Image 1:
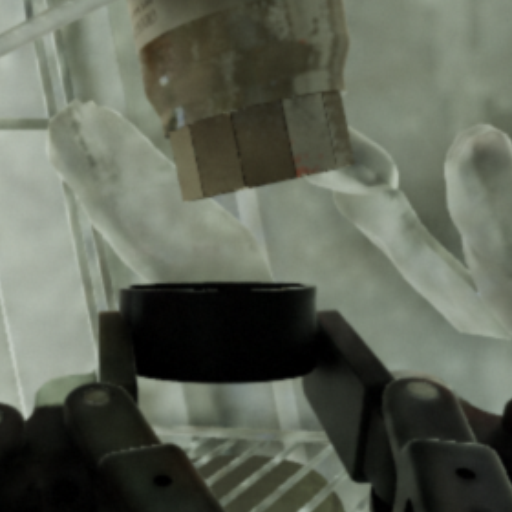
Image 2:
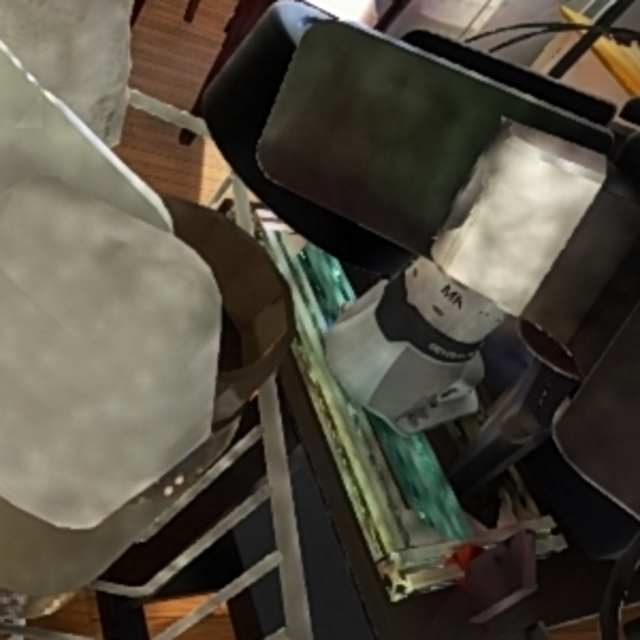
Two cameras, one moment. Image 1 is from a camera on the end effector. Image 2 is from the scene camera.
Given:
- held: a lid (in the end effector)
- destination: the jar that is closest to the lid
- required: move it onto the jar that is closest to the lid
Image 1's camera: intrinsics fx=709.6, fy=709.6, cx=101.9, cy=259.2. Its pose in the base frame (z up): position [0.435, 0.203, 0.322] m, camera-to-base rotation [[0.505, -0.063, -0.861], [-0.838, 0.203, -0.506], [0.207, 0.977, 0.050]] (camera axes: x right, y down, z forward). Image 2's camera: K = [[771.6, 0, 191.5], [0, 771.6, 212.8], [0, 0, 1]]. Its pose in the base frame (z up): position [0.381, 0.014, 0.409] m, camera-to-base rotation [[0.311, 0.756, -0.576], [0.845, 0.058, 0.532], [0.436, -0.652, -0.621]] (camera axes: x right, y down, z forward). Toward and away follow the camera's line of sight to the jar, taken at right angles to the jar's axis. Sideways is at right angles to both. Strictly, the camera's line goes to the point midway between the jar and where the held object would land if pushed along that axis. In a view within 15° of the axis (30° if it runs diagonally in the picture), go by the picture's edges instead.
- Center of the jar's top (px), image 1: (266, 184)
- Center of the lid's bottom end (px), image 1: (215, 285)
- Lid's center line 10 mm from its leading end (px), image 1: (216, 329)
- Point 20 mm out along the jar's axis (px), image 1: (283, 269)
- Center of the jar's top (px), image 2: (198, 280)
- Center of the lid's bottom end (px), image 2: (308, 172)
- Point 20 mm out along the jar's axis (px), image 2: (255, 201)
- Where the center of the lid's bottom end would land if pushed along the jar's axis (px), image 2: (250, 247)
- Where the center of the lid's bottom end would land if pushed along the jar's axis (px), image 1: (197, 199)

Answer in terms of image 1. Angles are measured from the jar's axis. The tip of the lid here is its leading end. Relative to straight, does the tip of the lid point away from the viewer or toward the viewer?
away

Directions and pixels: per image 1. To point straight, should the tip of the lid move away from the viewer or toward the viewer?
toward

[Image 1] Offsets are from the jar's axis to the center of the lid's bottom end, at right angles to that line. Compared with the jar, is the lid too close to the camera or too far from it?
Too close

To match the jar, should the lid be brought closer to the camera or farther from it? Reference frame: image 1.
Farther

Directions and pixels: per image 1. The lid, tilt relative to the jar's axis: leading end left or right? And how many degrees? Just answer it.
Right, 10°

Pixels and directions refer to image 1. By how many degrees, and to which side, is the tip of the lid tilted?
10° to the right
